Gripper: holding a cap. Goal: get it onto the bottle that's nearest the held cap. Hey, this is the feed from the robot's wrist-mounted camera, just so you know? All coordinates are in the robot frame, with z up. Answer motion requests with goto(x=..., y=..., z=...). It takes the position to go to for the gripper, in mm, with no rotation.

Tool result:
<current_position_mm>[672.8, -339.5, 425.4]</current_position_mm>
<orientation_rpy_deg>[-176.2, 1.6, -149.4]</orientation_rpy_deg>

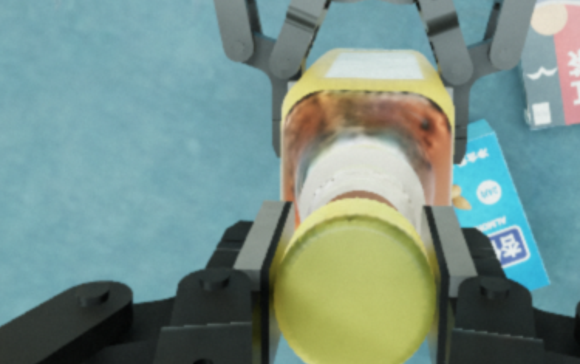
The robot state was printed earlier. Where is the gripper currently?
[672.8, -339.5, 425.4]
